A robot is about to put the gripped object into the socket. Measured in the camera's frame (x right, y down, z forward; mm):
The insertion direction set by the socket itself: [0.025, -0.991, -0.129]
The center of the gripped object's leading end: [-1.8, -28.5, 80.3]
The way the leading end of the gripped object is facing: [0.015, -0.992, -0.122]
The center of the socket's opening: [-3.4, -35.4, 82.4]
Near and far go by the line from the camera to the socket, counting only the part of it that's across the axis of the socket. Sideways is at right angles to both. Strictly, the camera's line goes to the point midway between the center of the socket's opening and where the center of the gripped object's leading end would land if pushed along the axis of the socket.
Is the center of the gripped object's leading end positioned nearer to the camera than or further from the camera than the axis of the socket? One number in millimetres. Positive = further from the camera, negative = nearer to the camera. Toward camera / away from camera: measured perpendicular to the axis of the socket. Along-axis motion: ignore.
-3.1
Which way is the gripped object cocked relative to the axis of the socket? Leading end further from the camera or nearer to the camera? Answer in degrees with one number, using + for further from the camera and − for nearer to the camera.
0
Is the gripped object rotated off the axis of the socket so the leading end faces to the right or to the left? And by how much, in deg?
Left, 1 deg
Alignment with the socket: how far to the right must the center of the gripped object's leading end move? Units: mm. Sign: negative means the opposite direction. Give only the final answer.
-1.6
